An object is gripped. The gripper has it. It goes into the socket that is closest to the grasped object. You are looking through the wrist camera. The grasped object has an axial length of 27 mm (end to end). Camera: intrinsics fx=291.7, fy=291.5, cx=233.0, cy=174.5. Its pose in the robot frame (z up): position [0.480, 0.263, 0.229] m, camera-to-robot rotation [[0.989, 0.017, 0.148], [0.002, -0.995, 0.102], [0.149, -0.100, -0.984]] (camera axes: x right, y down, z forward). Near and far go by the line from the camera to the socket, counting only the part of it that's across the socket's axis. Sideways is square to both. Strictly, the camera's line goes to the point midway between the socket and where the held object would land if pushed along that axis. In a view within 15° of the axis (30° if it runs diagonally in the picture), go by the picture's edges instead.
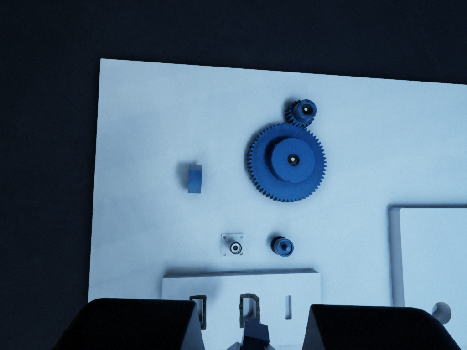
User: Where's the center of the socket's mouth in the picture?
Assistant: (249, 310)
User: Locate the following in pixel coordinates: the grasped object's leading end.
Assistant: (252, 334)
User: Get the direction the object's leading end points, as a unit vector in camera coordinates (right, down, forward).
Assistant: [0.07, 0.07, 1.00]
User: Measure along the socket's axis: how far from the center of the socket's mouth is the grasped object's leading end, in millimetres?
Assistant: 49 mm
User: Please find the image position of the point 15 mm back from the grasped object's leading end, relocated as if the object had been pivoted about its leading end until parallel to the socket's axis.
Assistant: (259, 347)
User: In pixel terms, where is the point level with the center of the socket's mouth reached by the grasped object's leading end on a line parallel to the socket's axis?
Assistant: (238, 304)
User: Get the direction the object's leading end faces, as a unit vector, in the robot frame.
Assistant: [0.21, 0.03, -0.98]
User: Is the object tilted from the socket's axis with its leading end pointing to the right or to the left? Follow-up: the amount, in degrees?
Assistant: Right, 12°
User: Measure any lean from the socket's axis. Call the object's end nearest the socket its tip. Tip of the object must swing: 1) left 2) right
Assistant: 1
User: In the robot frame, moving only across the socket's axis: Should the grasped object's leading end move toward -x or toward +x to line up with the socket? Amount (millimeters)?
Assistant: +x, 8 mm
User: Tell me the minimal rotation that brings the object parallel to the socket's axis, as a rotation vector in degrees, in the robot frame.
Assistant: [-2, 12, 0]
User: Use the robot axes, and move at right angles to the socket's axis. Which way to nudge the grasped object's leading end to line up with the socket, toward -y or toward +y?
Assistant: -y
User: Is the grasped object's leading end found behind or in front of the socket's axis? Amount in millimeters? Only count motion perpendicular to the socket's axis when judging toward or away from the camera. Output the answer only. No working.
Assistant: In front, 8 mm
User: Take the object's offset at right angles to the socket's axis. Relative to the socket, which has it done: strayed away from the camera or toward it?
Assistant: toward
